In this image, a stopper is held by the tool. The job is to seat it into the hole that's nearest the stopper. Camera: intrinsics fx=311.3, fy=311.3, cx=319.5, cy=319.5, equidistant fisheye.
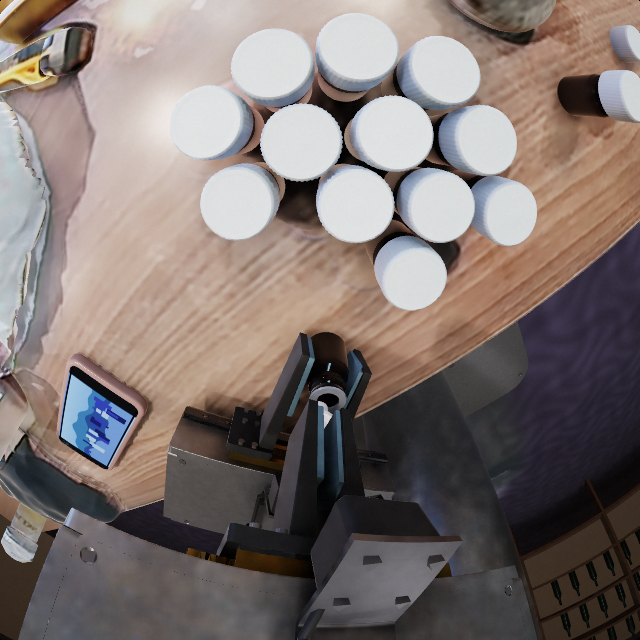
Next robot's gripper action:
Tilt the stopper's back end 5.4° away from the camera, pivoting on its leading end. Move the stopper 5.2 mm right and 2.4 mm towards the camera. Then guide it straight in.
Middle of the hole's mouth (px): (327, 401)
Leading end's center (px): (317, 408)
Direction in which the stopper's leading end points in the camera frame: [-0.02, -0.44, 0.90]
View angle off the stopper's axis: 42.3°
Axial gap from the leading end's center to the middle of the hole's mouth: 2.6 mm
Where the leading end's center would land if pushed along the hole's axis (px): (317, 404)
